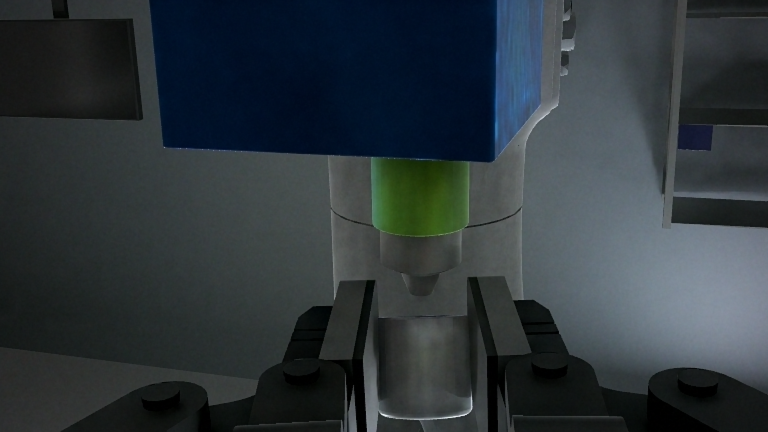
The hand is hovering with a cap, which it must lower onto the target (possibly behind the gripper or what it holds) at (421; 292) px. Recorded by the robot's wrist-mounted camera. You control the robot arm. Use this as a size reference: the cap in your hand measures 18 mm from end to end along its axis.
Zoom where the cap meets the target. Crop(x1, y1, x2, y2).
crop(330, 240, 520, 430)
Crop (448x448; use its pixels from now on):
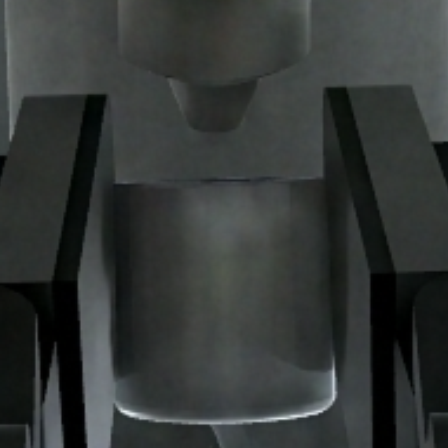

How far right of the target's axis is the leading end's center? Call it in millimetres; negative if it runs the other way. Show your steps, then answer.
Leading end at (217, 180), target at (214, 122)
Gap along the axis ≈ 5.0 mm
Pushed straight on, it lands at (217, 122)
Its miss has a component of 2.3 px right
Scale that way ≈ 12.41 px/mm
Offset = 2.3 / 12.41 = 0.2 mm
Answer: 0.2

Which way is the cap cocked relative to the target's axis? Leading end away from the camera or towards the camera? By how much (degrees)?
22° away

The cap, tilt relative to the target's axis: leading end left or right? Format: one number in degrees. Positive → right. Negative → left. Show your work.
Leading end at (217, 180)
10 mm back along its center line: (221, 304)
If it were straight, that would be at (218, 292)
The difference has a component of 2.5 px right
At about 12.24 px/mm, that's 2.5 / 12.24 = 0.2 mm
Its back end leans asin(0.2 / 10) = 1° that way, so its leading end points left
Answer: -1

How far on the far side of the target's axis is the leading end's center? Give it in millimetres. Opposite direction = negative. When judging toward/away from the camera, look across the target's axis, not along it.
0.1

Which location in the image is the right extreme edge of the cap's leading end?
(327, 177)

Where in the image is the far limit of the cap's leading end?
(218, 177)

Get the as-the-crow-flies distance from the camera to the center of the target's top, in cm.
15.9 cm
